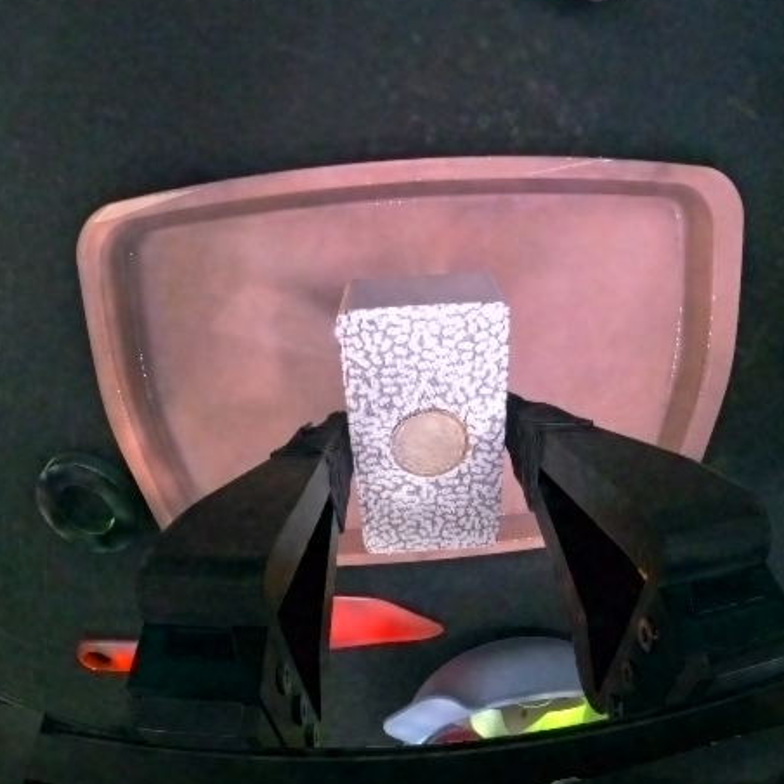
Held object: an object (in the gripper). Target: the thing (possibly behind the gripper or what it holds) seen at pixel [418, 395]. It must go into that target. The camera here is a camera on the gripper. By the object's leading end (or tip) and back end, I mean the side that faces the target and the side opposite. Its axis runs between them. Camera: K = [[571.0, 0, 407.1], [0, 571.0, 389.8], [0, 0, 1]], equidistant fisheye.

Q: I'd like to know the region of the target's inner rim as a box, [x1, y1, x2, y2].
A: [78, 189, 723, 555]

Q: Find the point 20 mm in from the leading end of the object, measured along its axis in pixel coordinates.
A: x=429, y=443

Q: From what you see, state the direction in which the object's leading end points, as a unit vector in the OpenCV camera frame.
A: [-0.03, -0.48, 0.87]

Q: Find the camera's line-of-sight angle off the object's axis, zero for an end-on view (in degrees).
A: 30°

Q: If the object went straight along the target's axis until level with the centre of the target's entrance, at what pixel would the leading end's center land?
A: x=415, y=352

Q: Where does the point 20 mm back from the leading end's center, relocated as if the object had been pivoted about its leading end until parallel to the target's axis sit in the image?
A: x=431, y=443

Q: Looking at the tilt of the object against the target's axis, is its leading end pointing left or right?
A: right

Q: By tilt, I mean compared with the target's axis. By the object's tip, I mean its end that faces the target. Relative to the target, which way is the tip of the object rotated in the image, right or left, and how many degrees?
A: Right, 2 degrees

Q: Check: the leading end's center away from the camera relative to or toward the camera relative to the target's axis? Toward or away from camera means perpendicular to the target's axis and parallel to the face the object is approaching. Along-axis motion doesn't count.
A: toward

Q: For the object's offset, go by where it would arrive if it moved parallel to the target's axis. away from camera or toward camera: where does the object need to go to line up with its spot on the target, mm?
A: away from camera, 15.7 mm
